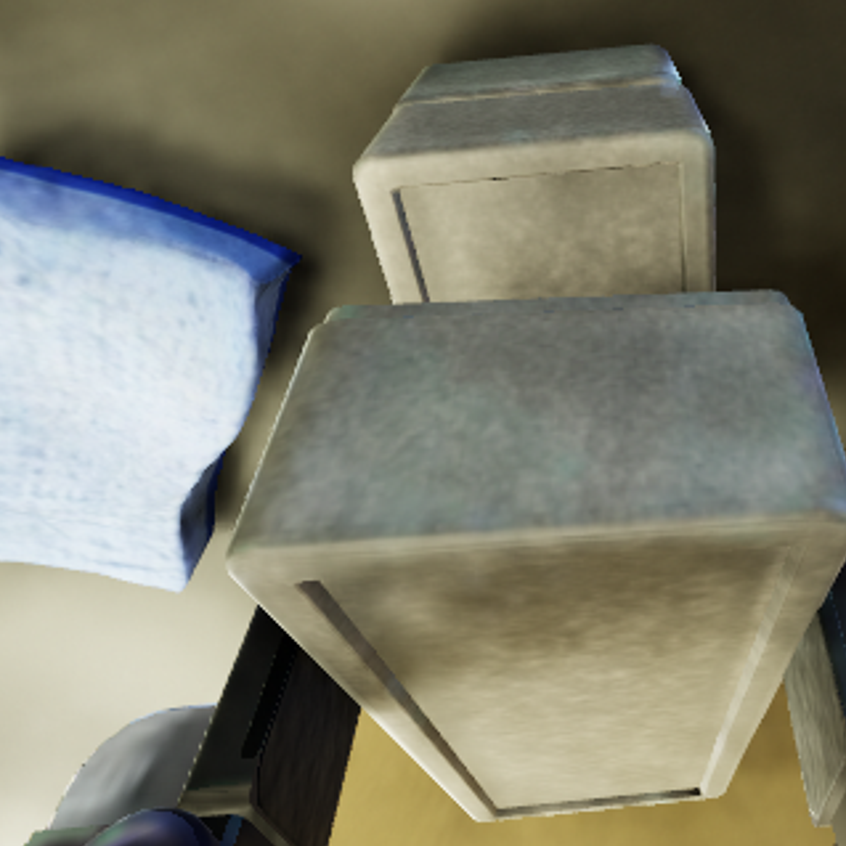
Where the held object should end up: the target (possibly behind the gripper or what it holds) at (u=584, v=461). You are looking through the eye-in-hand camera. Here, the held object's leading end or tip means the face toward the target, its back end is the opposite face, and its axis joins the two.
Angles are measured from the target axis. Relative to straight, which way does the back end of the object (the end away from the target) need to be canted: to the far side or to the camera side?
Camera side

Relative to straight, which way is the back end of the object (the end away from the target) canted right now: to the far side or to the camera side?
Far side

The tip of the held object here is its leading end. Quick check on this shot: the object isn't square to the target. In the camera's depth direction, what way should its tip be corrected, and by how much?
Away from the camera, 13°

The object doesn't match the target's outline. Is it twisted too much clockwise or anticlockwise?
clockwise

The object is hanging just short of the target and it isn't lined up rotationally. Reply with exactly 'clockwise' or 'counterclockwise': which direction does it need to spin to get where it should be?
counterclockwise

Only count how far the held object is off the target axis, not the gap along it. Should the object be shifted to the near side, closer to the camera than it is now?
Yes

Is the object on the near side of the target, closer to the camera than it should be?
No
